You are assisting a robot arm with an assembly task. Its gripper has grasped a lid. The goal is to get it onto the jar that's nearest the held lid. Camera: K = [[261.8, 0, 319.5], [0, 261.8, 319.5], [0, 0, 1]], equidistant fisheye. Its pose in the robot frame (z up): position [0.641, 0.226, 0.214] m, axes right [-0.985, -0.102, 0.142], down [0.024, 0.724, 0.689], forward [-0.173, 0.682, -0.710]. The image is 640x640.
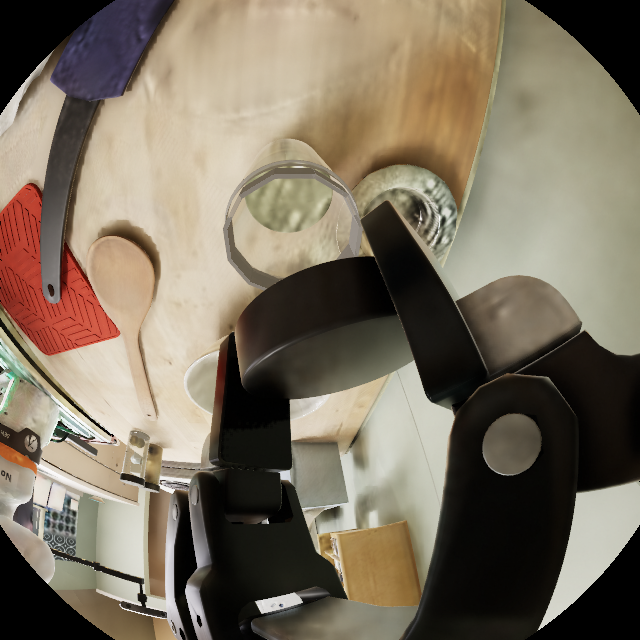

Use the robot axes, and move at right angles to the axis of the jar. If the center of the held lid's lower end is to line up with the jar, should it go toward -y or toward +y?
-y
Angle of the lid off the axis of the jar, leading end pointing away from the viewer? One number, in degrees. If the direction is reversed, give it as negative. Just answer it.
-18
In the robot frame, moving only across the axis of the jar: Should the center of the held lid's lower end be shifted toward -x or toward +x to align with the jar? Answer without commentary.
+x
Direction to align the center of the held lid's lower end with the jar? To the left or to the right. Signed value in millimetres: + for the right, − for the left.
-6
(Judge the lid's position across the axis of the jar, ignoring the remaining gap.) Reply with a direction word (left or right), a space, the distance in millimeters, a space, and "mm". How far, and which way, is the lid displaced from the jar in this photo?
right 6 mm
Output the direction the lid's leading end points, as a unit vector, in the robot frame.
[0.15, -0.27, -0.95]
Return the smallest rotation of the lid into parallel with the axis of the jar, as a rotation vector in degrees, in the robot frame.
[16, 9, 0]
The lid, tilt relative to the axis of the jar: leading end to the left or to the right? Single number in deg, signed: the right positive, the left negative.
-4
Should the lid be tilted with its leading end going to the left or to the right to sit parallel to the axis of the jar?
right
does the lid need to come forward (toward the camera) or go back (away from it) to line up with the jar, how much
forward, 12 mm
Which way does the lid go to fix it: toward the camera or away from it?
Toward the camera, 12 mm.
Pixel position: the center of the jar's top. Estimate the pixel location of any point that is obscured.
[293, 241]
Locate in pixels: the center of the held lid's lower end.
[333, 323]
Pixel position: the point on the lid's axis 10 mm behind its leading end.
[345, 359]
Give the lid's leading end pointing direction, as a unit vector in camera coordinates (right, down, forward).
[-0.25, -0.85, 0.46]
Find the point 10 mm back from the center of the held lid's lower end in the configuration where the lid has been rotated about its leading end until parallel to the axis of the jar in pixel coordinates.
[341, 353]
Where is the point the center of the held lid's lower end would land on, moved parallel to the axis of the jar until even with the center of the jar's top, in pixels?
[319, 268]
